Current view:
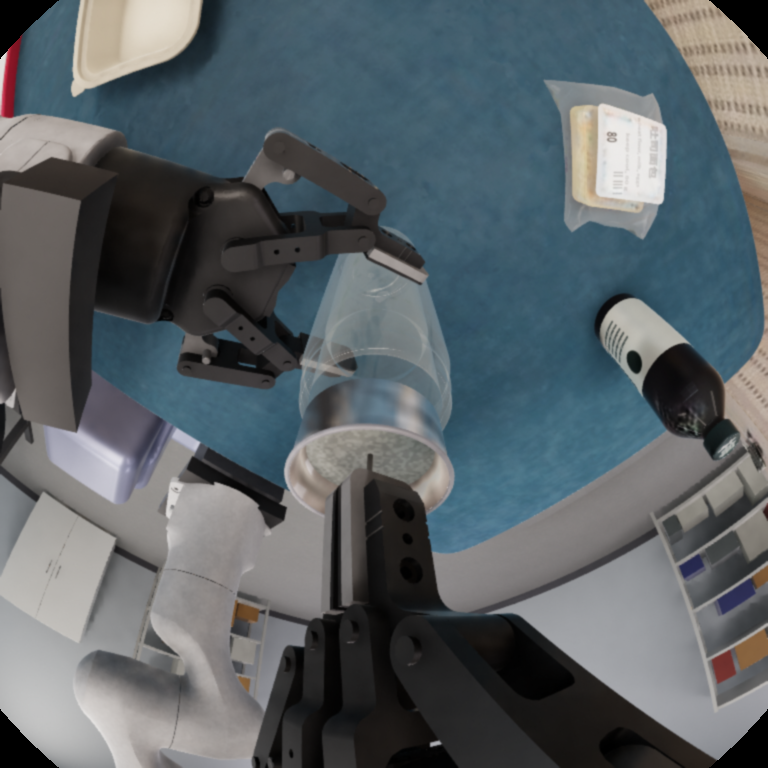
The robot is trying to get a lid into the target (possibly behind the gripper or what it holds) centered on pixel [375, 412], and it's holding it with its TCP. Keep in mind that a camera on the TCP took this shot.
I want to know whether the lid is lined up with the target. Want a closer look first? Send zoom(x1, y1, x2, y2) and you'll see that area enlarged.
zoom(210, 230, 490, 510)
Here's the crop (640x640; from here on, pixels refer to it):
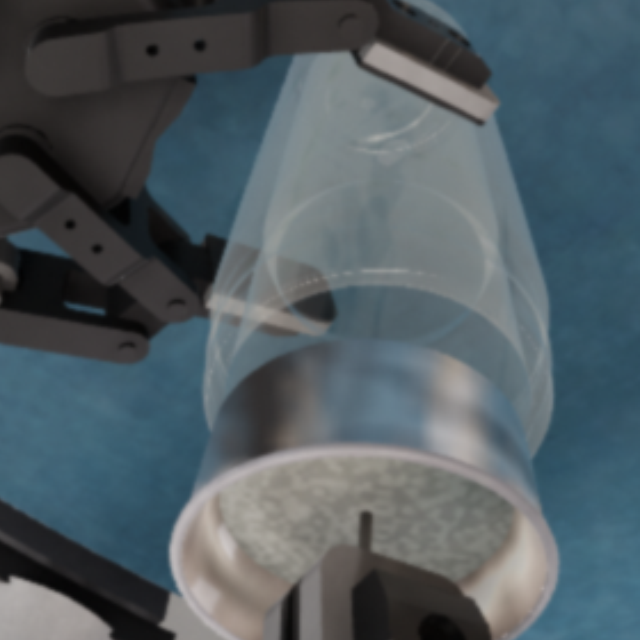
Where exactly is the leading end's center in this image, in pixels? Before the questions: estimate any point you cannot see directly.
[368, 466]
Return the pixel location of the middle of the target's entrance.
[378, 416]
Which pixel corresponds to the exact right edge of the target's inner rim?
[532, 421]
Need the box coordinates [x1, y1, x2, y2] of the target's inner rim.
[224, 288, 532, 516]
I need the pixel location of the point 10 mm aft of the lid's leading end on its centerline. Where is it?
[366, 517]
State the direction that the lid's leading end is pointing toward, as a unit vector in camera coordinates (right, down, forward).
[0.01, -0.61, 0.79]
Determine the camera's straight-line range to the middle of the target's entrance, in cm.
13.8 cm
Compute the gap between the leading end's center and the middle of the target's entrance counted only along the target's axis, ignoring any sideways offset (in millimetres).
19.7 mm
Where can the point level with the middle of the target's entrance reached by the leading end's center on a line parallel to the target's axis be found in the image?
[371, 381]
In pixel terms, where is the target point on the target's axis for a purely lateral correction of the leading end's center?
[375, 501]
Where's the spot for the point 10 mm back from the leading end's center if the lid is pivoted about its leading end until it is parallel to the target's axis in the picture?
[366, 517]
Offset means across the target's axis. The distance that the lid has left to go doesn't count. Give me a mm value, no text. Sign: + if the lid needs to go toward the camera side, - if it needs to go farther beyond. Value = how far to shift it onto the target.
-7.9
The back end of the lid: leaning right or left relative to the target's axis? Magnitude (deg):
left, 0.3°
